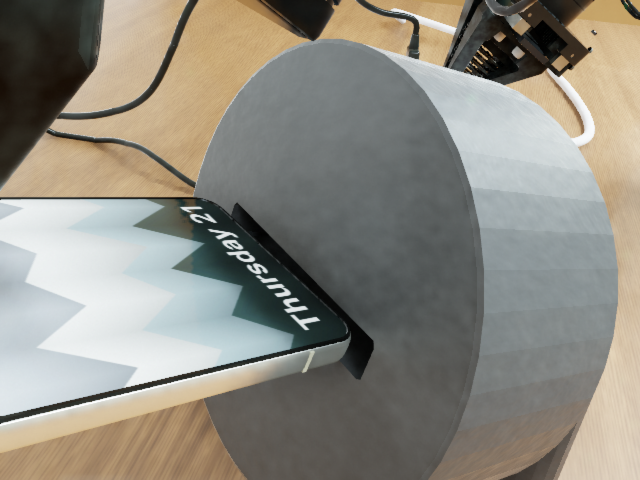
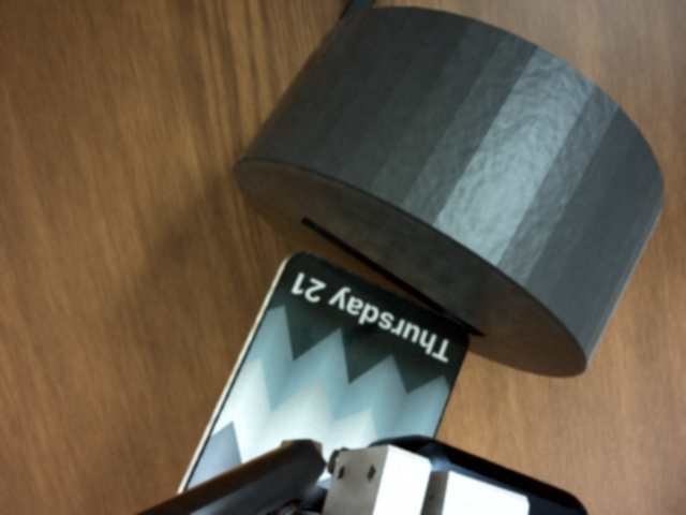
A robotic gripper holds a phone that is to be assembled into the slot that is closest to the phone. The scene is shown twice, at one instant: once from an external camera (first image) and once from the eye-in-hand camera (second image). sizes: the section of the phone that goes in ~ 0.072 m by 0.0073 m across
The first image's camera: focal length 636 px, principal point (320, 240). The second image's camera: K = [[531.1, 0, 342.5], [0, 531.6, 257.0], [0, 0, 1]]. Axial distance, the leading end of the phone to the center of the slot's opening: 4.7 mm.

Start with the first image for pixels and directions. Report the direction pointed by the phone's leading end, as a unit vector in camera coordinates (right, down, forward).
[0.70, -0.05, 0.71]

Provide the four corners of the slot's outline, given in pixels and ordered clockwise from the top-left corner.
(235, 200), (376, 343), (359, 382), (225, 232)

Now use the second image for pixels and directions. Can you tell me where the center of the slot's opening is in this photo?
(393, 279)

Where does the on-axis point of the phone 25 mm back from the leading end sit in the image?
(357, 355)

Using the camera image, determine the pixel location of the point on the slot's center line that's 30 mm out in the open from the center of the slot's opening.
(349, 352)

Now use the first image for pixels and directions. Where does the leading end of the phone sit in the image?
(275, 268)

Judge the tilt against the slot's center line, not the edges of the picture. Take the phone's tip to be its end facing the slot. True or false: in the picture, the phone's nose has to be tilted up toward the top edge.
False

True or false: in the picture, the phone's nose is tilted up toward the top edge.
True

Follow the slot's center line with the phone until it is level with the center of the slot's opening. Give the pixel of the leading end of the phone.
(289, 268)

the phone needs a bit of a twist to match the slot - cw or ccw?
ccw

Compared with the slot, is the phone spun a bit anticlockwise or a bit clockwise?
clockwise

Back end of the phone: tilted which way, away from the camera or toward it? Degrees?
Toward the camera, 7°

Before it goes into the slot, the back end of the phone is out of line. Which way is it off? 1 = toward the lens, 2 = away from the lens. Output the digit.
1

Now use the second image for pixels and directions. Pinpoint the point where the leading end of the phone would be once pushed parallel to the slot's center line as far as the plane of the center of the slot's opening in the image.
(392, 276)

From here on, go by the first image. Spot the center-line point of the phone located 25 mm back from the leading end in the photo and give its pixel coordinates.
(201, 276)

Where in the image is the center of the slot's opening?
(289, 279)

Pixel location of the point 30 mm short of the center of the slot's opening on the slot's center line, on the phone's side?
(193, 281)

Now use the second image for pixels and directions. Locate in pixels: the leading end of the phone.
(385, 287)

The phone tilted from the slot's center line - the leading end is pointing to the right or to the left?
left

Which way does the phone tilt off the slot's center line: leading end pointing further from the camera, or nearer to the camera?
nearer

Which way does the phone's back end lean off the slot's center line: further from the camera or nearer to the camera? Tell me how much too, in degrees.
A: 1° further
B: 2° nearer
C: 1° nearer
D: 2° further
D
